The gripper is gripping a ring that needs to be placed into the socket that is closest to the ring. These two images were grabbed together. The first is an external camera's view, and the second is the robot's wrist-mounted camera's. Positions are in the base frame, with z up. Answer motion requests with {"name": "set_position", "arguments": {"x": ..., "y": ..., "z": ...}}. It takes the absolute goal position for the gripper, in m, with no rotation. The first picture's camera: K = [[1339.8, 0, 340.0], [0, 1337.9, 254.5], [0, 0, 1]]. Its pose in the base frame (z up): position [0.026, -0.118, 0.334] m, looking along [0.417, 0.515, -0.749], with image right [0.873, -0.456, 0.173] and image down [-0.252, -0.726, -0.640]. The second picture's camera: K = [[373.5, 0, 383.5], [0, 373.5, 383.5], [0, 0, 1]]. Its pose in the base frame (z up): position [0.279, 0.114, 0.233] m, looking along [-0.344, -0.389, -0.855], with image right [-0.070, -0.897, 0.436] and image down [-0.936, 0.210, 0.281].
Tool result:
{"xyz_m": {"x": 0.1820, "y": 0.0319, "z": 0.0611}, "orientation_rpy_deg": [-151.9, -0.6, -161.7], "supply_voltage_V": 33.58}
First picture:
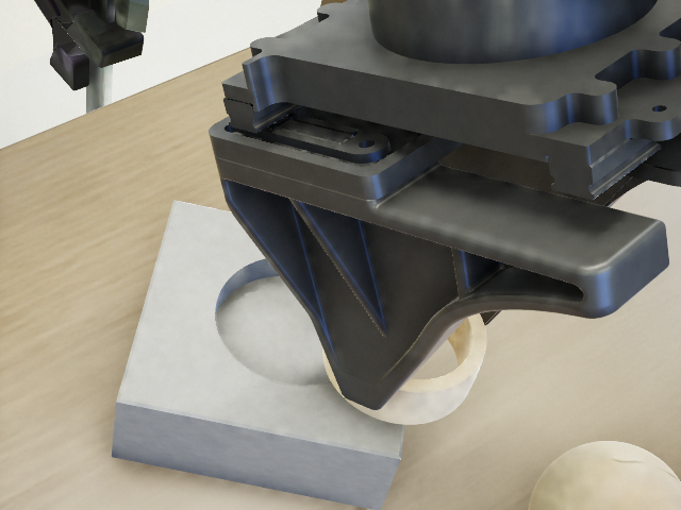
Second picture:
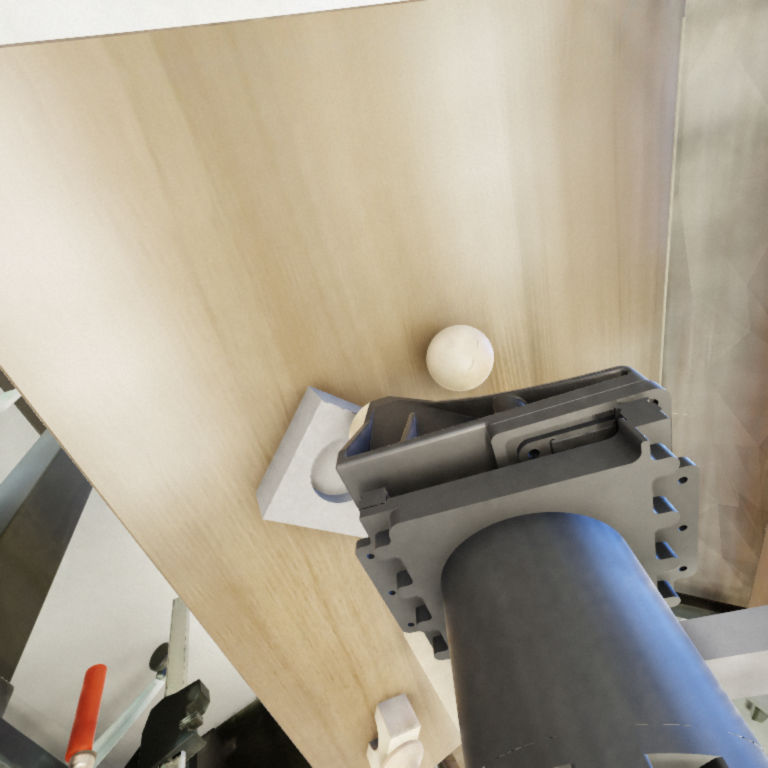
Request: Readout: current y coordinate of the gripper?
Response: 0.0319

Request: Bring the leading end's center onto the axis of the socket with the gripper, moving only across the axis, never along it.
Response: {"name": "set_position", "arguments": {"x": 0.1631, "y": 0.0547, "z": 0.0611}}
